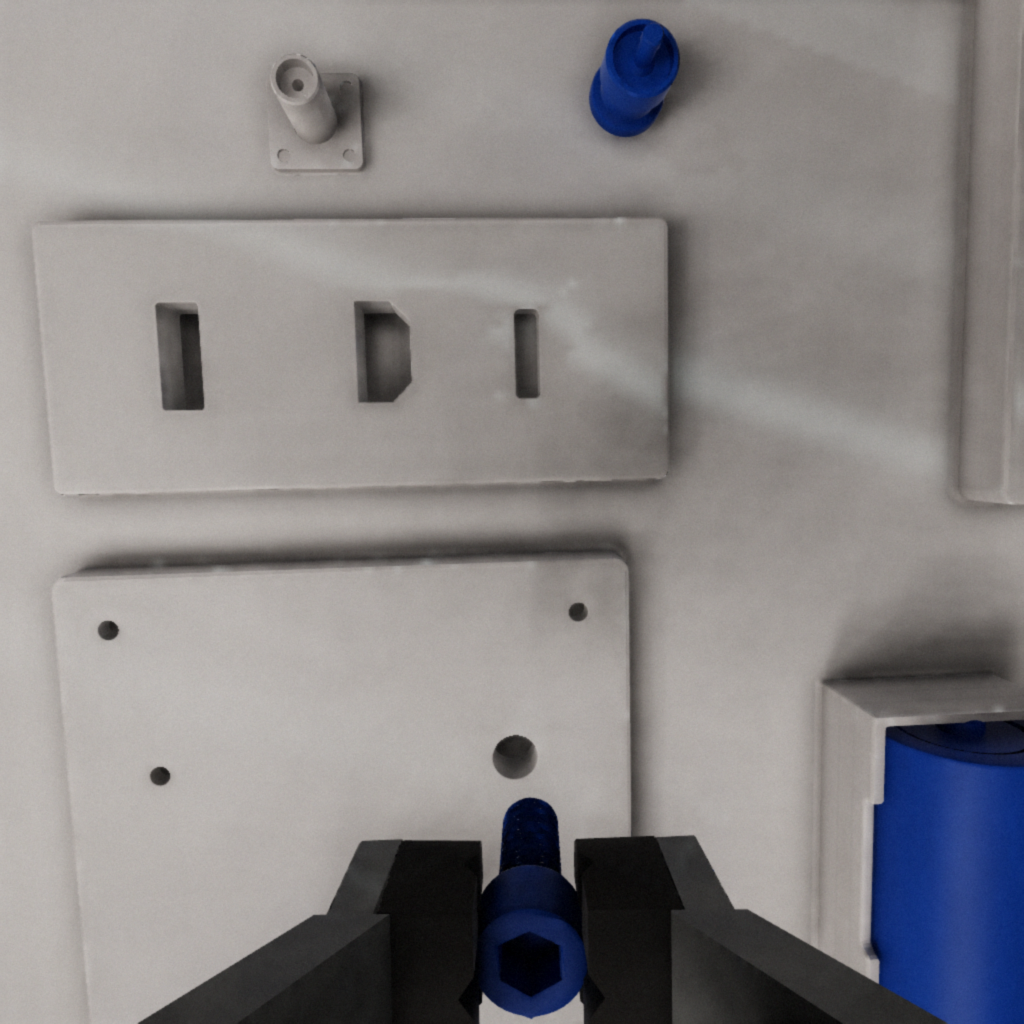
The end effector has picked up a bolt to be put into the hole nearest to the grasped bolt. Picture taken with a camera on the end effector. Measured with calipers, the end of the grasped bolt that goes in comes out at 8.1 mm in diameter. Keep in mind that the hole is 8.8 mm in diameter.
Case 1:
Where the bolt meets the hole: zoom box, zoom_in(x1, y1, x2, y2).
zoom_in(350, 560, 750, 960)
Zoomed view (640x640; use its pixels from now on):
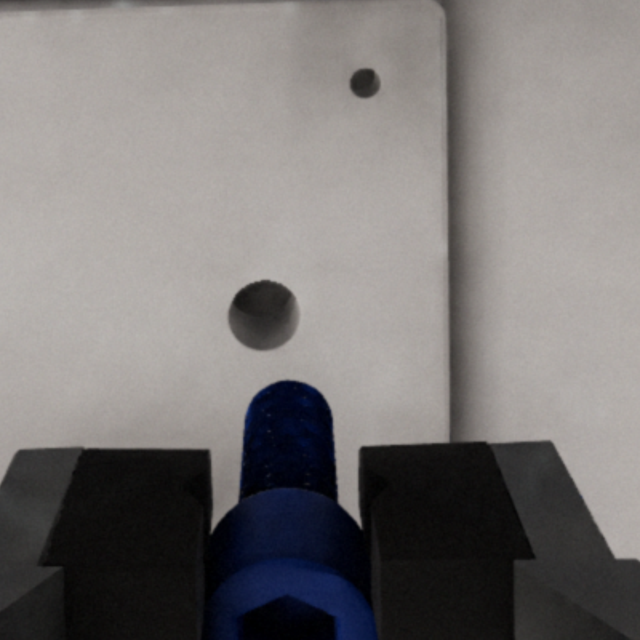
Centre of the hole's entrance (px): (264, 315)
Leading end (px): (288, 418)
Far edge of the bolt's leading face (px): (294, 460)
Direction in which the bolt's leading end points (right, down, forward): [0.03, -0.09, 1.00]
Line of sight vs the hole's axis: 25°
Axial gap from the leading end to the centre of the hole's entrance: 34.9 mm
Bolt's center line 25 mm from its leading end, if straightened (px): (319, 612)
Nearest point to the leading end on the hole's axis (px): (288, 483)
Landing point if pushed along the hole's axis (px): (264, 266)

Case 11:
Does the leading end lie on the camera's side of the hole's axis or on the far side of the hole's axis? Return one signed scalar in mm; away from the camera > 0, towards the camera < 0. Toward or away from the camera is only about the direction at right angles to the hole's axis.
-6.3

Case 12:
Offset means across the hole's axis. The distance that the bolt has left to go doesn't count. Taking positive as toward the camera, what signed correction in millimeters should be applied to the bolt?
-6.3 mm

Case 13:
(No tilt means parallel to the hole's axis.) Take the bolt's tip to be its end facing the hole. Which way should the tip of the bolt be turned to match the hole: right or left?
Left

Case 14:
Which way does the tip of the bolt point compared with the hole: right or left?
Right

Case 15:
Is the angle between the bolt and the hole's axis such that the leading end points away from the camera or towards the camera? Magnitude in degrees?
Away, 1°

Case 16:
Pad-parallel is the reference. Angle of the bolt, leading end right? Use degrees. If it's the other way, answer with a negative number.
1
